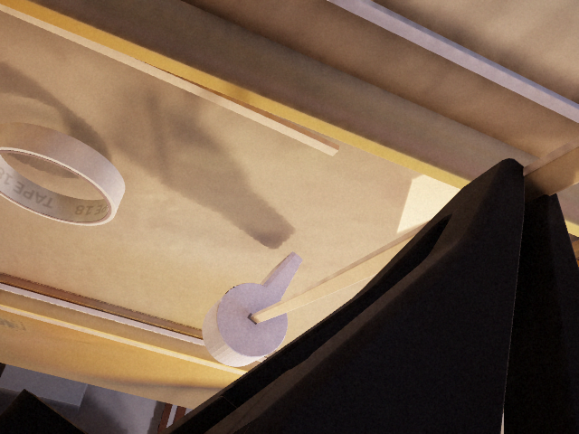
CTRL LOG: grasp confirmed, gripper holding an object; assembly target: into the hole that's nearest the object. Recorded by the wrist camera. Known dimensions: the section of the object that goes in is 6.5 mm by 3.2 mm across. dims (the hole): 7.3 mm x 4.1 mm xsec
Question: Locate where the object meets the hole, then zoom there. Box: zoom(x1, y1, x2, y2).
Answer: zoom(200, 270, 300, 370)
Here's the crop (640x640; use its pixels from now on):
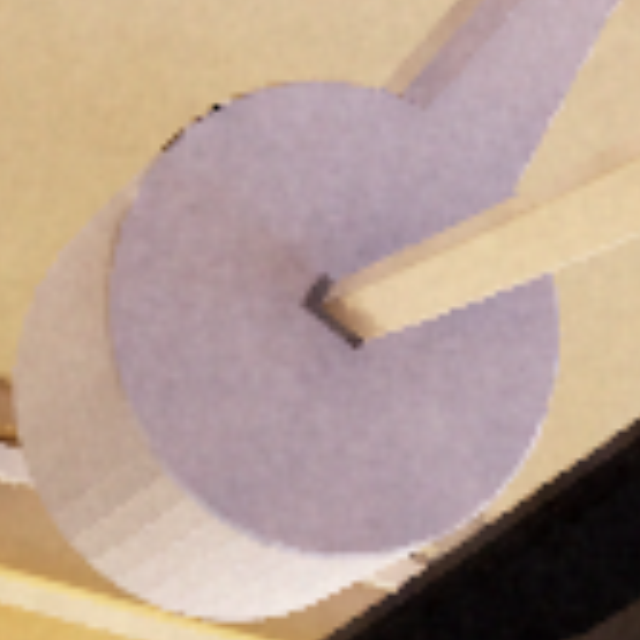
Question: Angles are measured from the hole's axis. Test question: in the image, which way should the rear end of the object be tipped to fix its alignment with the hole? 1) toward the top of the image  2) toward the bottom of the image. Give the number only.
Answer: 1
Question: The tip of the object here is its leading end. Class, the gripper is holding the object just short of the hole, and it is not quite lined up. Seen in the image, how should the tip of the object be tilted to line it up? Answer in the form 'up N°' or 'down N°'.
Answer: down 8°
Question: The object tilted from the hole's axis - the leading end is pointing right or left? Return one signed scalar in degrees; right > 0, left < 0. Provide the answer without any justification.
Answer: 7
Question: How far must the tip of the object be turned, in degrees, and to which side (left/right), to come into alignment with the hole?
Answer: 7 degrees, left
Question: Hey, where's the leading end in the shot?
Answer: (352, 310)
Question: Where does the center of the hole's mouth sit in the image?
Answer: (339, 311)
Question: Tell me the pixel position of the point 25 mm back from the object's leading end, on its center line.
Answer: (407, 283)
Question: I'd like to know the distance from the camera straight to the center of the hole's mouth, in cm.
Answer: 32.4 cm
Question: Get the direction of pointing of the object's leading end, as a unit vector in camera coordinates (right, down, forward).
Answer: [-0.26, 0.28, 0.92]
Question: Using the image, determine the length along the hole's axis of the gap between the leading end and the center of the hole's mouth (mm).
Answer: 3.1
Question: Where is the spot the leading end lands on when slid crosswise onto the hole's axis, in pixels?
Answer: (350, 304)
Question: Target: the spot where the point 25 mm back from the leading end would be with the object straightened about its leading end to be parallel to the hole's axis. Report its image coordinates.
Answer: (441, 245)
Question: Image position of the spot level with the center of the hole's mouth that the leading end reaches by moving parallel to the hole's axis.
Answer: (341, 317)
